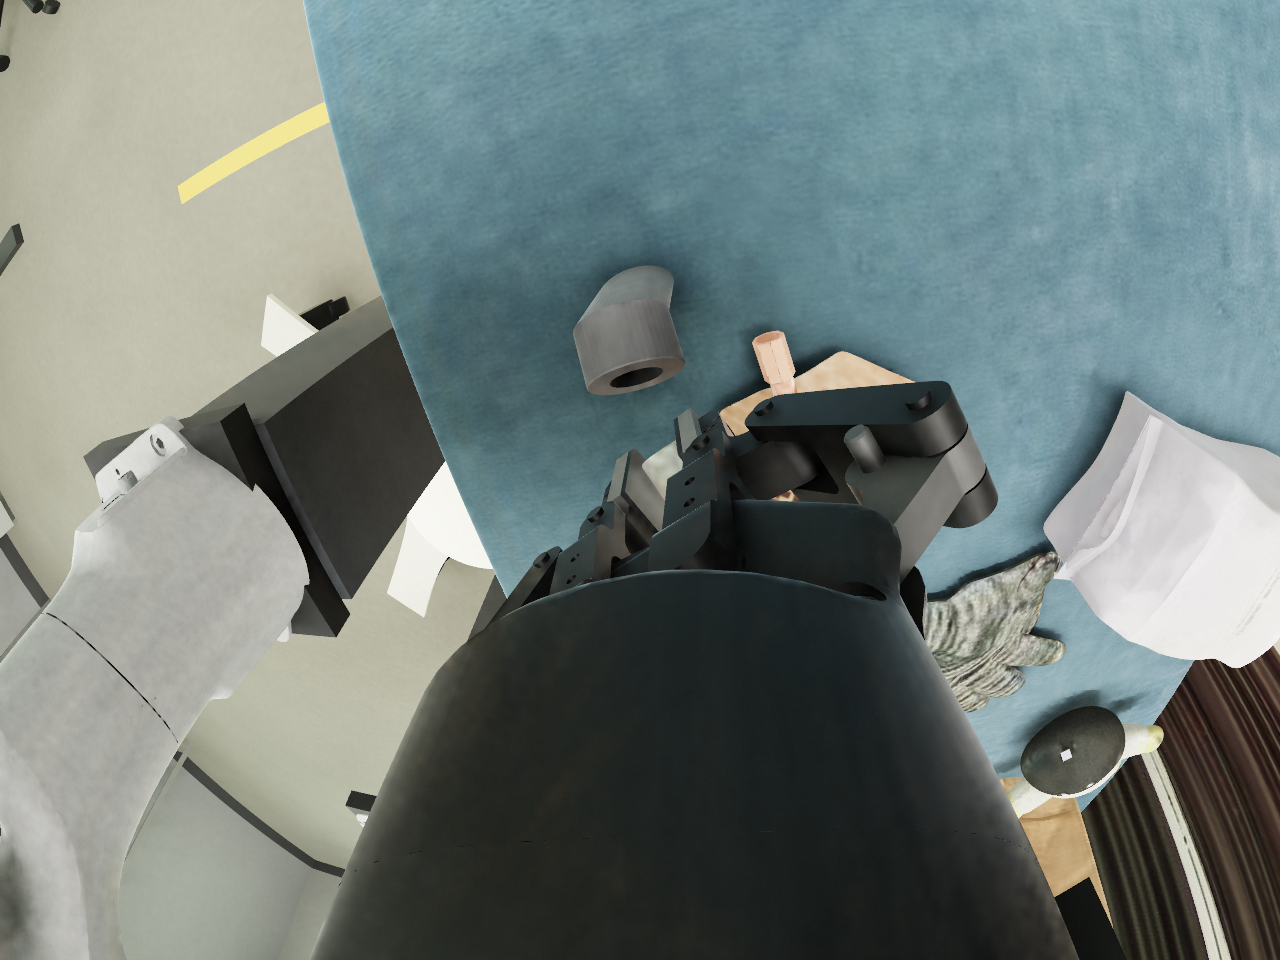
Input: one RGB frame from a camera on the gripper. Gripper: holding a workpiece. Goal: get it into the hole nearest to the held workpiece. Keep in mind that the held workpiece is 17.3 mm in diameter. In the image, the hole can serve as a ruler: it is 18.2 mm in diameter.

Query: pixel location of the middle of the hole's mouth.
(636, 377)
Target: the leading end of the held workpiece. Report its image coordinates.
(663, 450)
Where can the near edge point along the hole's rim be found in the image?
(634, 370)
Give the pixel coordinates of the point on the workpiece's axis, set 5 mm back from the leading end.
(671, 462)
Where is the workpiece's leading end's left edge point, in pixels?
(640, 465)
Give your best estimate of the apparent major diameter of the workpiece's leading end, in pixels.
54 px
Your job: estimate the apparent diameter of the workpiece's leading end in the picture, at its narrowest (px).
4 px
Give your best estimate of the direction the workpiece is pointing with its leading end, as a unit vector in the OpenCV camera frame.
[-0.55, -0.83, 0.05]
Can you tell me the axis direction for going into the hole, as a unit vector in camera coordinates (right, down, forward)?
[-0.26, -0.96, 0.09]
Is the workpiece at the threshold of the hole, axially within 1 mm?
No
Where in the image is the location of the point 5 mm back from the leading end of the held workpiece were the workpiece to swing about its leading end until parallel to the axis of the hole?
(667, 464)
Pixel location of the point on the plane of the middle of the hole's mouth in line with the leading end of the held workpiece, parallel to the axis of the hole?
(642, 376)
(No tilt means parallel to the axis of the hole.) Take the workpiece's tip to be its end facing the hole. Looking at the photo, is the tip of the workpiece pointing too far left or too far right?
It's pointing too far left.
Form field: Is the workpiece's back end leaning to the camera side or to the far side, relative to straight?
The back end leans 4° to the far side.
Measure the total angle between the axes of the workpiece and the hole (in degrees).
19°
